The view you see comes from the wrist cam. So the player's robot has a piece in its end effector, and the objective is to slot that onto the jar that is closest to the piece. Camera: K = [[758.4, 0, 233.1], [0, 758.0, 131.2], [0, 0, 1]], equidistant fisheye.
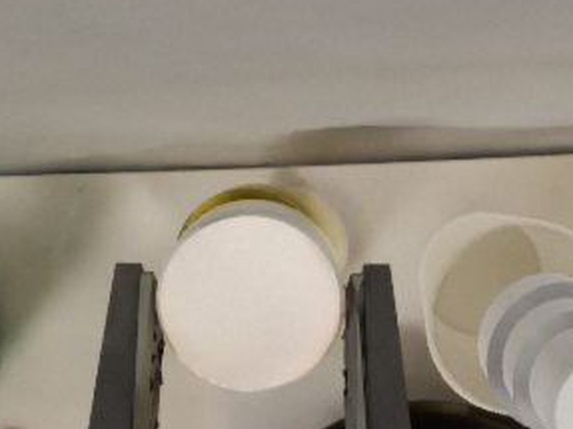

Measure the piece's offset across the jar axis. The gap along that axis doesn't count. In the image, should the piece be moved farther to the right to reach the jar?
No
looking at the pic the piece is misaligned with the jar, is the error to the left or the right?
to the right
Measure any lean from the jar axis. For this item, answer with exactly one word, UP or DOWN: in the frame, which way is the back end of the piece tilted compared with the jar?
DOWN
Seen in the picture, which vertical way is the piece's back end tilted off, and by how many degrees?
Down, 6°
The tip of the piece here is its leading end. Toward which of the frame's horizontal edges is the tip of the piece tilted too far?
Toward the top edge
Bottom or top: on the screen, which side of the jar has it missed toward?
bottom
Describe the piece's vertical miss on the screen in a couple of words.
Too far down
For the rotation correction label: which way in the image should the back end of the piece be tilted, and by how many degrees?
Left, 9°
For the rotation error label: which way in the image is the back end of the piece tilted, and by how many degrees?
Right, 9°
